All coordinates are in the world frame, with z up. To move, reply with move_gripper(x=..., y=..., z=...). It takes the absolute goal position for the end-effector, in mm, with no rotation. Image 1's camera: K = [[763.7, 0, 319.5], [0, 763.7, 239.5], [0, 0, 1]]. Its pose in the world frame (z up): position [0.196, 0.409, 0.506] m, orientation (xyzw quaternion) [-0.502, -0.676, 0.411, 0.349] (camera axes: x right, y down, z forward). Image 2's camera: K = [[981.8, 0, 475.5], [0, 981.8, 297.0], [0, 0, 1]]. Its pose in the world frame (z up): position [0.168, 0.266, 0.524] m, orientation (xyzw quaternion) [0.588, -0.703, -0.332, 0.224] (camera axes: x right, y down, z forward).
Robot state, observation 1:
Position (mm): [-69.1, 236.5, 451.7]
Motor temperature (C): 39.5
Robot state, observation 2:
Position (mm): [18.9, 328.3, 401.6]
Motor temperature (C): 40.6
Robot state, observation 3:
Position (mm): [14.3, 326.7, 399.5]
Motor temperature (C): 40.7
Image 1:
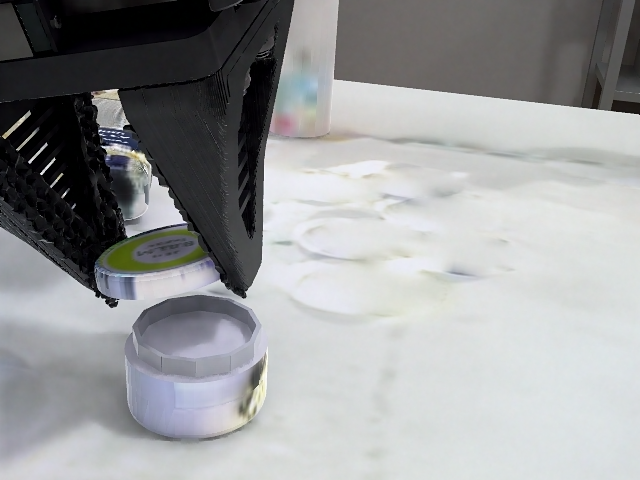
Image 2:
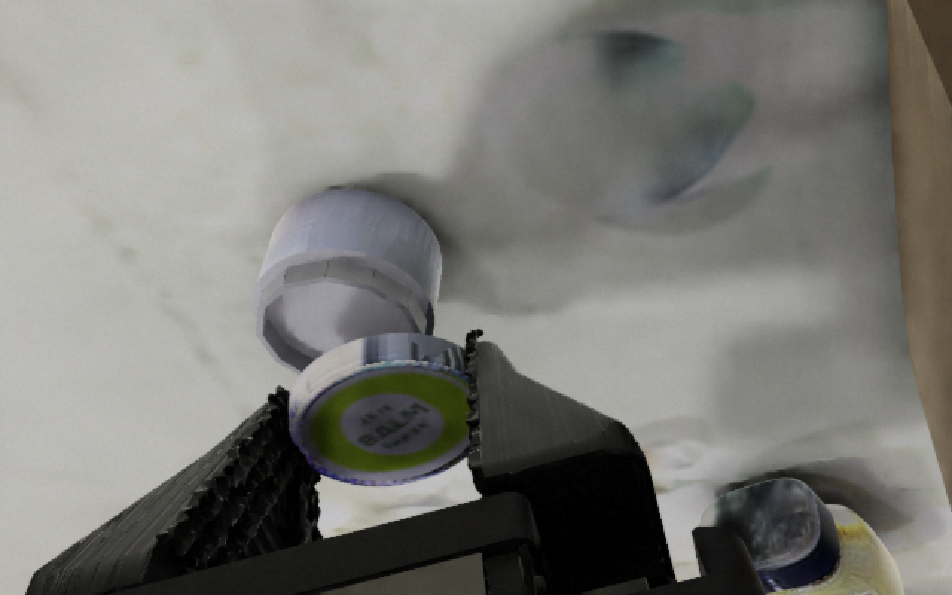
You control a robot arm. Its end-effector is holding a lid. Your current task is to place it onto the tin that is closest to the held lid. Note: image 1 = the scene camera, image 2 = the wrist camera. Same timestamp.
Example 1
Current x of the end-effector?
14.3 mm
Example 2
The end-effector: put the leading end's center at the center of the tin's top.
move_gripper(x=21.8, y=337.2, z=387.3)
